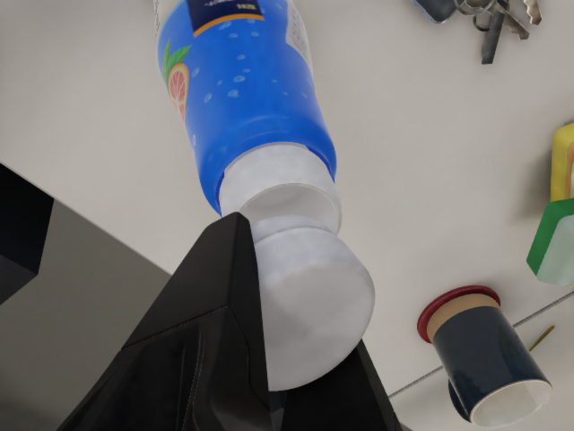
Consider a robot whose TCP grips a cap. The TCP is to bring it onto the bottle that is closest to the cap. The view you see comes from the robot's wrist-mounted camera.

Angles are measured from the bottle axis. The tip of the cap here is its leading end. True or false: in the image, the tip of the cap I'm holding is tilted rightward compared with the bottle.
False
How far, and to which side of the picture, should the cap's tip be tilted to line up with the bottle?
16° to the right
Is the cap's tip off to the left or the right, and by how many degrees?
The left, 16°
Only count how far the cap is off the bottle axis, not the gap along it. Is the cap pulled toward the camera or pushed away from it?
pushed
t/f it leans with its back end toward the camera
true
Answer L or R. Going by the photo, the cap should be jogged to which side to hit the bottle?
R
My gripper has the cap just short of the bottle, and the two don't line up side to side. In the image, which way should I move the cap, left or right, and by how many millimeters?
Right, 7.8 mm
